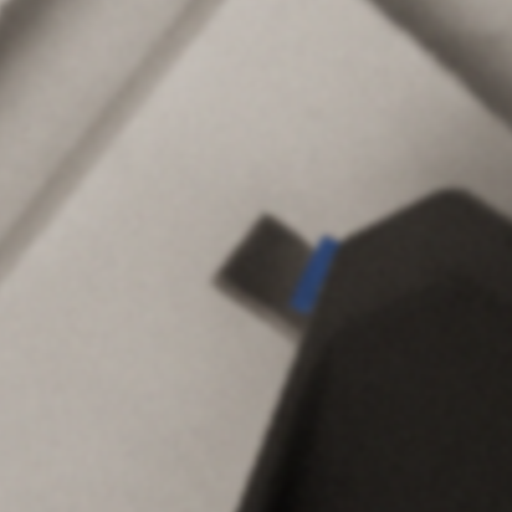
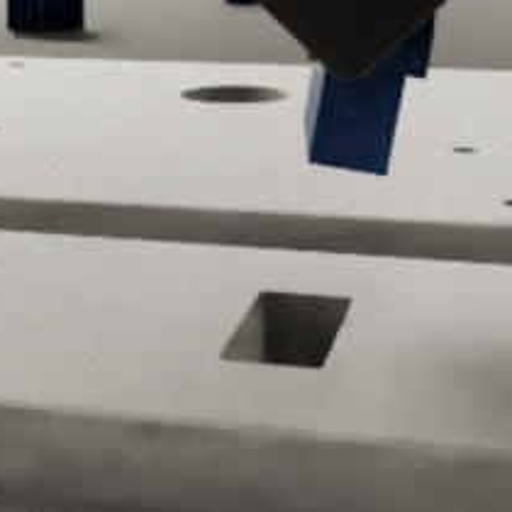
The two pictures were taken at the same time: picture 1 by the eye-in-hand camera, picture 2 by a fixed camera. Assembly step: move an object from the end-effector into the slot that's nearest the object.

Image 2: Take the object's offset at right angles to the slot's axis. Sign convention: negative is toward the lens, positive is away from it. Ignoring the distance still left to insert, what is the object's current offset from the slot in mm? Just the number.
2
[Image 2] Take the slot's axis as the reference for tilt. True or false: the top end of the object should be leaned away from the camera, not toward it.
True
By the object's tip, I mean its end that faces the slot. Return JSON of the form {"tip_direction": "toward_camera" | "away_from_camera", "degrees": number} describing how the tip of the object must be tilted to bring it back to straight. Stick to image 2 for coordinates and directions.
{"tip_direction": "toward_camera", "degrees": 2}
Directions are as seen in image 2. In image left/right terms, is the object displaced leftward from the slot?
No
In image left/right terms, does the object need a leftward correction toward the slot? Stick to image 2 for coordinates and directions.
Yes
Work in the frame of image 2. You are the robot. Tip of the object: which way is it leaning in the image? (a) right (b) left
b
